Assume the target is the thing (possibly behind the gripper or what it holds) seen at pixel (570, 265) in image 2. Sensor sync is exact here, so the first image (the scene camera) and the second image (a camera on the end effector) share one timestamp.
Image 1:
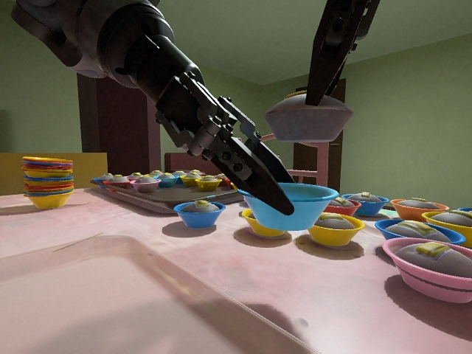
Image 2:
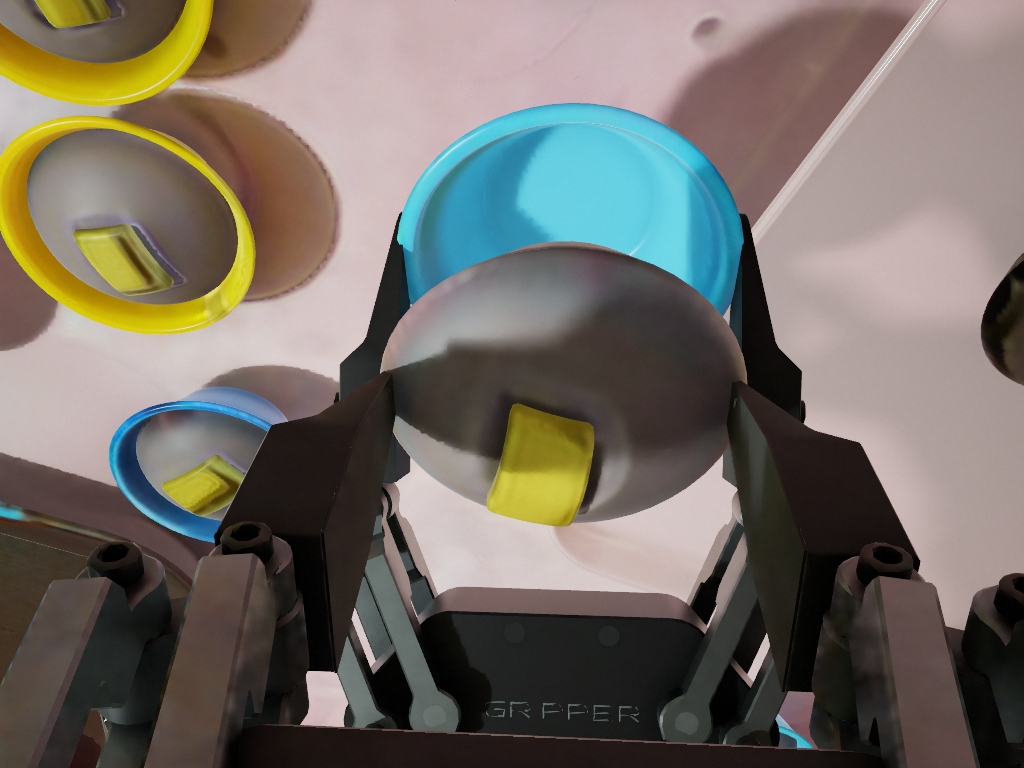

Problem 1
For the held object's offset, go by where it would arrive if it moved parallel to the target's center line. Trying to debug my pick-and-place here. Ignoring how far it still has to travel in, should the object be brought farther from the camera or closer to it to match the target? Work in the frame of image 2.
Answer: Farther
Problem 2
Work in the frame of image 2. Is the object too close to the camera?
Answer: Yes.
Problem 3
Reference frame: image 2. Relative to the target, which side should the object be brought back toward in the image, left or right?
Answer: Right
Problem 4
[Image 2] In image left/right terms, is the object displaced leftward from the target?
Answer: Yes
